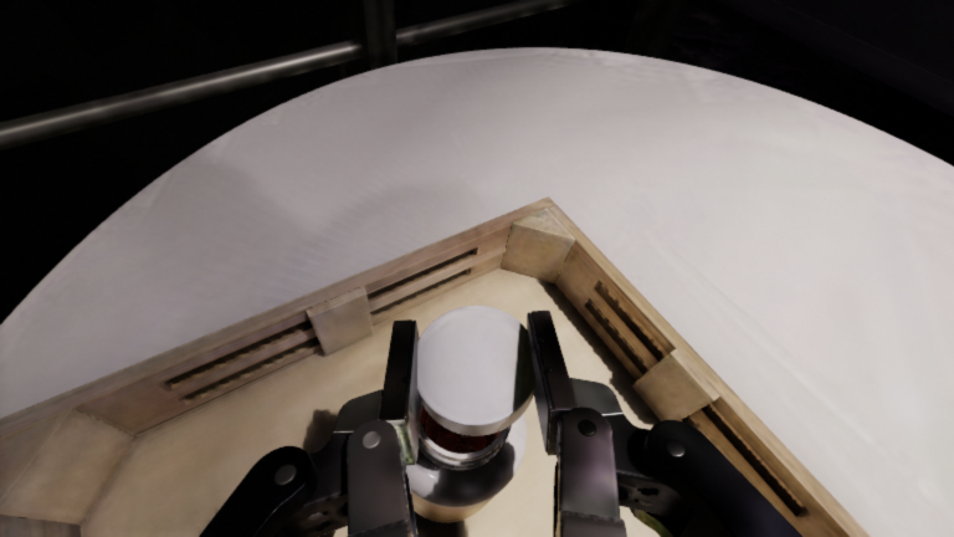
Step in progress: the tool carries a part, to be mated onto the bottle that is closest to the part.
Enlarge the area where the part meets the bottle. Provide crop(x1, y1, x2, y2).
crop(340, 270, 570, 500)
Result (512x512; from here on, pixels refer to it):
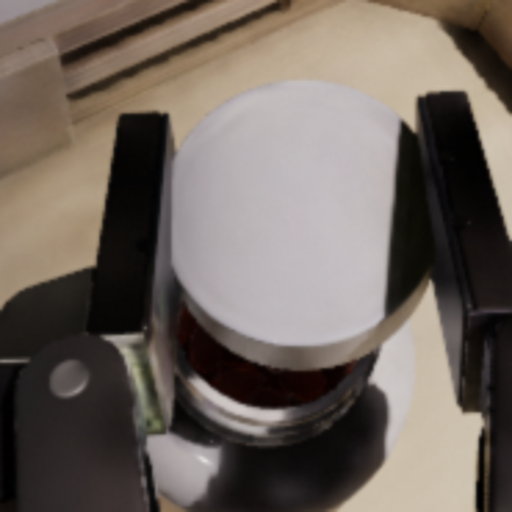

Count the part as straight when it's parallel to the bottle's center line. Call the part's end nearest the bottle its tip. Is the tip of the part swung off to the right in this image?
Yes.

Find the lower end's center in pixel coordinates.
[302, 231]

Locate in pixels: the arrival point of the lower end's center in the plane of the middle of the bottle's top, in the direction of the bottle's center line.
[294, 260]

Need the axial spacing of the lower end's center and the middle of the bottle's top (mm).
12.4 mm

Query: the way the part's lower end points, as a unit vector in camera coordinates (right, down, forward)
[0.03, 0.58, 0.81]

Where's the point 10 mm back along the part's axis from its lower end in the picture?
[300, 204]

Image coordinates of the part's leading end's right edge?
[434, 263]

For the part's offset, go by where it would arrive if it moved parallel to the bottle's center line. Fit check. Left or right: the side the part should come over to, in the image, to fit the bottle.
Left

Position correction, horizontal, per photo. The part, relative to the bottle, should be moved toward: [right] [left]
Left

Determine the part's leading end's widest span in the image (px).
267 px

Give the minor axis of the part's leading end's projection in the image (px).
255 px

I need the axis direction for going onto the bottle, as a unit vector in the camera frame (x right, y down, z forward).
[-0.11, 0.58, 0.81]

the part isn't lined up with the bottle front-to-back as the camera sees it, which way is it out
back, away from the camera

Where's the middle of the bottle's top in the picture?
[273, 302]

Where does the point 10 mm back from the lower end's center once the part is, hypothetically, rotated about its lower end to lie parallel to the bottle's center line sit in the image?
[310, 204]

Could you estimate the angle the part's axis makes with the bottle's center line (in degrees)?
8°
